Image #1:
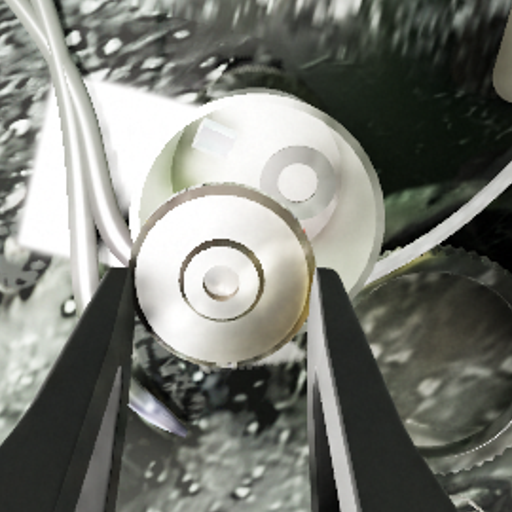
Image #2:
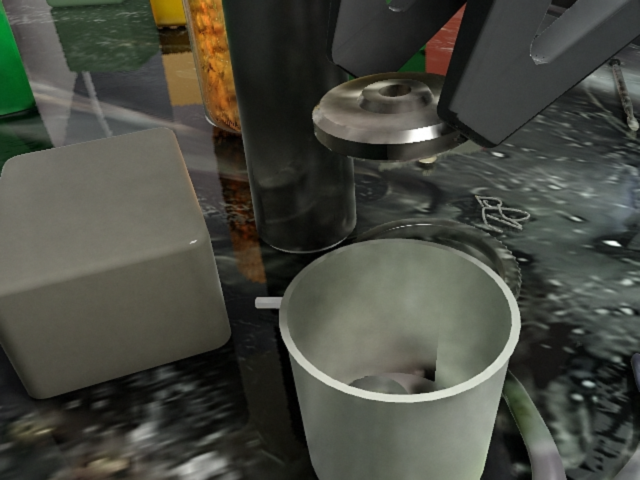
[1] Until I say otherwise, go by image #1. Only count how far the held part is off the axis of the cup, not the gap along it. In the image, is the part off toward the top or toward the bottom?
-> Top
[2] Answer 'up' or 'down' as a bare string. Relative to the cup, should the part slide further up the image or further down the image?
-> down
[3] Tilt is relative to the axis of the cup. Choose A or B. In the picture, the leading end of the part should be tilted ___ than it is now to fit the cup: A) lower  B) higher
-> B
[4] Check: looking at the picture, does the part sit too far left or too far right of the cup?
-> Too far left
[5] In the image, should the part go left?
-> No
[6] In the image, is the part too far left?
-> Yes
